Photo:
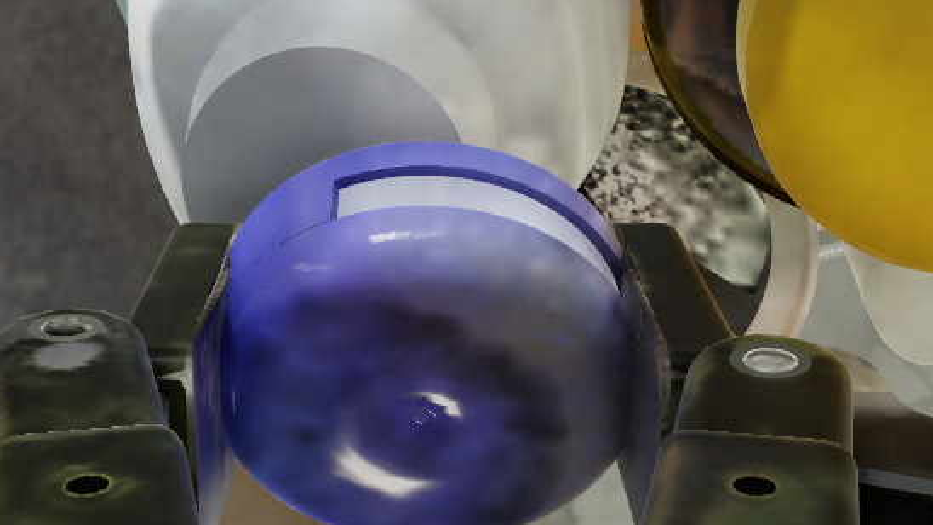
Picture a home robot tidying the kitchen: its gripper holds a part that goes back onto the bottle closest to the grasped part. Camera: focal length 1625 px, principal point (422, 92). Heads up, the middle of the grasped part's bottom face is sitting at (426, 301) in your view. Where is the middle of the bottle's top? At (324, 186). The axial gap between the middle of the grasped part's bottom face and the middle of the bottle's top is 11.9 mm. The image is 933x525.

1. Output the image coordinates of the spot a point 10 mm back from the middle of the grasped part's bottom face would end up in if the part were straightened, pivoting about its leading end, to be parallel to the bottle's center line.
(417, 349)

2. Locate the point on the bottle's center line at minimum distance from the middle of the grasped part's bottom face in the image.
(306, 232)

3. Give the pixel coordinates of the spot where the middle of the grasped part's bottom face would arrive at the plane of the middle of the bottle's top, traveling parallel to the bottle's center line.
(435, 251)

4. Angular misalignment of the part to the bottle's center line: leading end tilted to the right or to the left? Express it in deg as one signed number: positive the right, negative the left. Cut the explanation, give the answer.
-8

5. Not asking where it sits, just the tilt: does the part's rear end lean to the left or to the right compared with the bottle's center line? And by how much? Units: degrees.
Right, 8°

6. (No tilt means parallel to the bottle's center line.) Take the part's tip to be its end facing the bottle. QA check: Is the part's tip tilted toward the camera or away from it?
The tip is tilted 15° toward the camera.

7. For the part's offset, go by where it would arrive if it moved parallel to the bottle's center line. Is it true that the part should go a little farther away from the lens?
No

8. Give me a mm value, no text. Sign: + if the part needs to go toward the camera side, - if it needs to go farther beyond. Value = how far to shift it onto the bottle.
3.7
